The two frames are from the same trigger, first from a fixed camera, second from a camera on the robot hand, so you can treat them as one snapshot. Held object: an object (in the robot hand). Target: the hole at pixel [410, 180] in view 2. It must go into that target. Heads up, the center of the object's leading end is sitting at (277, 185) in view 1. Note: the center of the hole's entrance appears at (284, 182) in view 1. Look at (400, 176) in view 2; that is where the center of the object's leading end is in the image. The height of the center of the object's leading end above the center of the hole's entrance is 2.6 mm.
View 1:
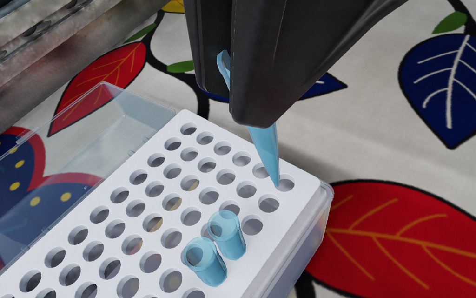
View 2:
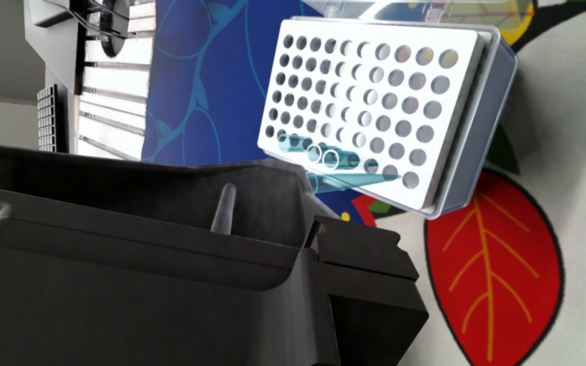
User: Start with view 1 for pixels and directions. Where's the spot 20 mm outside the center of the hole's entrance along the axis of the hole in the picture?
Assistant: (282, 151)
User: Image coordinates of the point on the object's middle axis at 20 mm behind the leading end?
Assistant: (272, 165)
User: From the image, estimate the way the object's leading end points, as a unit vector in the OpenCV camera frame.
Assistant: [0.19, 0.42, 0.89]
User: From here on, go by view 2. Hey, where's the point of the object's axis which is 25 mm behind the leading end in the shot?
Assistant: (362, 179)
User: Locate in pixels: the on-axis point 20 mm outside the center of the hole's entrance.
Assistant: (389, 181)
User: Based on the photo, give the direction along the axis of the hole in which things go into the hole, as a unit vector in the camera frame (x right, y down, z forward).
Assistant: [0.67, -0.04, 0.74]
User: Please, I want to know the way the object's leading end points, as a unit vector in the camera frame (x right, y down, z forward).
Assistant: [0.81, -0.06, 0.58]
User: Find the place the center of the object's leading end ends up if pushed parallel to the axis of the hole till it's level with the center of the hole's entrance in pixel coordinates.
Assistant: (403, 176)
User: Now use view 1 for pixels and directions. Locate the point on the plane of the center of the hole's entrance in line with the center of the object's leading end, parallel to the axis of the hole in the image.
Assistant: (277, 188)
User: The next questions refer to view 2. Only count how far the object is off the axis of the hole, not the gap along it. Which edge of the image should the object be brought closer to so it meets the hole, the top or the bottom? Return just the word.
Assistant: bottom
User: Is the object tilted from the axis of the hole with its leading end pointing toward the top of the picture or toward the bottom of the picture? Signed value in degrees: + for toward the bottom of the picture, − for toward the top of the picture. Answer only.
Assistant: -1
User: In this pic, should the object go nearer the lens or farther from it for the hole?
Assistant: Nearer
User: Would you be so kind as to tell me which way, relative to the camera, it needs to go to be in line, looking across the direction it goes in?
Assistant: Toward the camera
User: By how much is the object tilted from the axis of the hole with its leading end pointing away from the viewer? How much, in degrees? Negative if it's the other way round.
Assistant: -12
